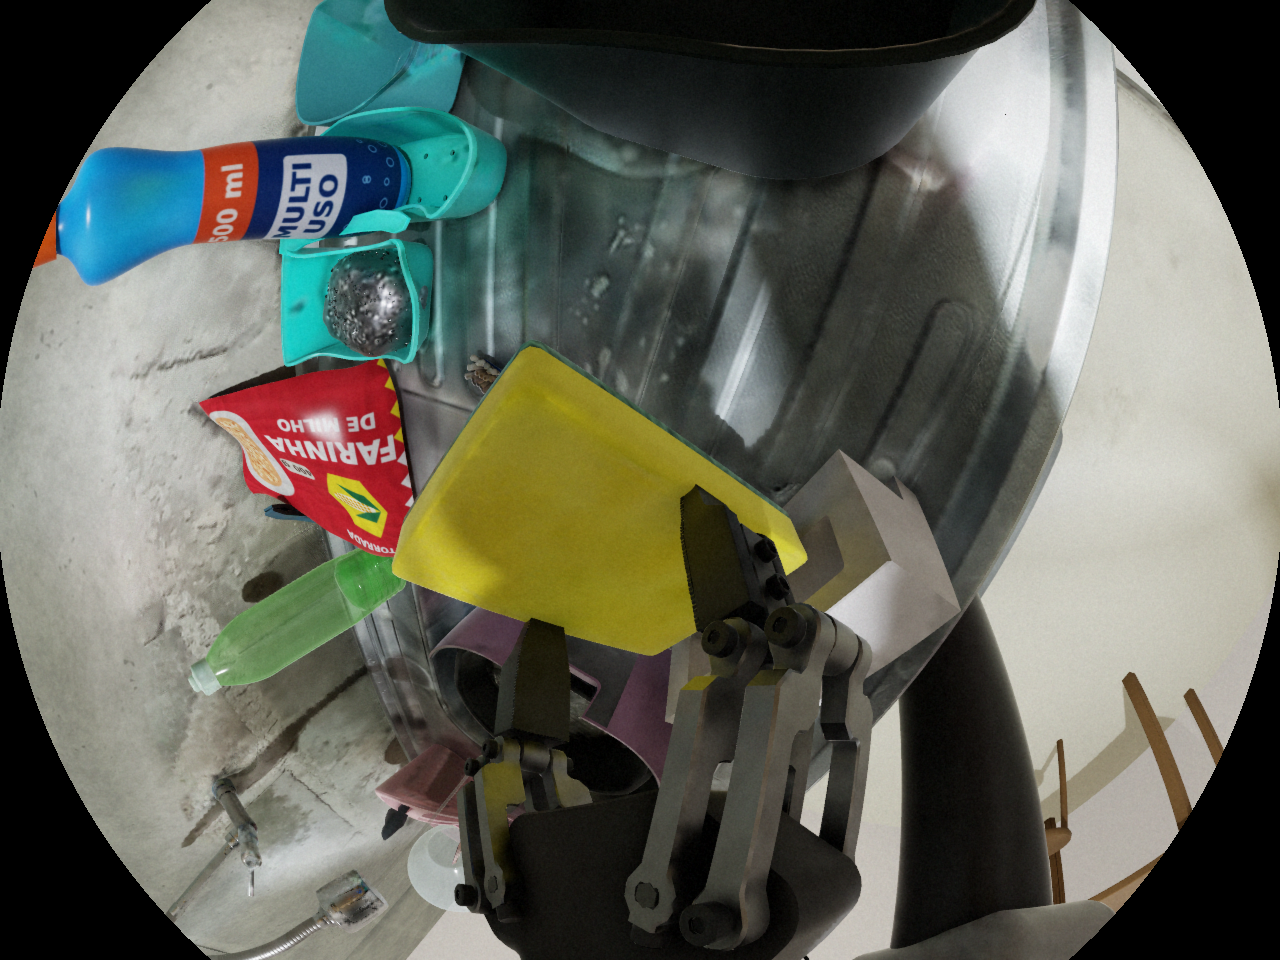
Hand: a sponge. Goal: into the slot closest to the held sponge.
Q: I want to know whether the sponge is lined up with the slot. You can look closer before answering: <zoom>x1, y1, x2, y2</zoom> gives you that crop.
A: <zoom>290, 240, 1010, 960</zoom>
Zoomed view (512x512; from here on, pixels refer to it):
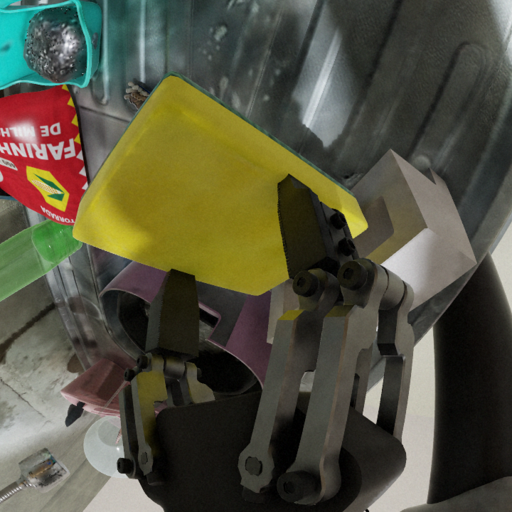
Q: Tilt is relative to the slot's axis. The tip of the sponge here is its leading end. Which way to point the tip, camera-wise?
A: Toward the camera.
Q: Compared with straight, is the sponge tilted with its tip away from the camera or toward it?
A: It's tilted with its tip away from the camera.
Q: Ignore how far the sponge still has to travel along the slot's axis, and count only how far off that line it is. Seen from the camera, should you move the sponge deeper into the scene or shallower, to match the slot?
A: Shallower
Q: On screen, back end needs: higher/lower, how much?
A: Higher, 3°
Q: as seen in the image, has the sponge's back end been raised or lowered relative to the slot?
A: it's been lowered.
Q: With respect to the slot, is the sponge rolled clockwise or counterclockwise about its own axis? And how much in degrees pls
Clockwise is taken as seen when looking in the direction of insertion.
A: 1° counterclockwise
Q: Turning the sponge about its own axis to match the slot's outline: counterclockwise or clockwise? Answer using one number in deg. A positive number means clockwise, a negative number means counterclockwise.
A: 1
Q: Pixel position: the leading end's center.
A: (304, 250)
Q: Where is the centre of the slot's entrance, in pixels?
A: (330, 262)
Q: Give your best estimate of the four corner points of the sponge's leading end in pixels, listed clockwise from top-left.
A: (253, 264), (354, 194), (370, 228), (258, 296)
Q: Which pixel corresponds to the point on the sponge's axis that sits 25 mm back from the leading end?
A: (275, 237)
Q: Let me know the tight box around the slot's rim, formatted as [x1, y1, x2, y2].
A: [282, 194, 395, 317]
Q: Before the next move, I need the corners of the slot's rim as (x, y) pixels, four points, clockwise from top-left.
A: (284, 281), (382, 194), (395, 232), (282, 317)
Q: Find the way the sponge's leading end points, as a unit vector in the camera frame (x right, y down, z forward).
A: [0.73, 0.42, 0.54]
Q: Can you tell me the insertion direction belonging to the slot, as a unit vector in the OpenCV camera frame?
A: [0.85, 0.49, 0.19]
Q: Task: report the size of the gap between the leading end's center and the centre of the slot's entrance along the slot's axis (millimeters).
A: 10.9
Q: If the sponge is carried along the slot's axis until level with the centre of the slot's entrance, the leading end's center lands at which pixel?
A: (319, 257)
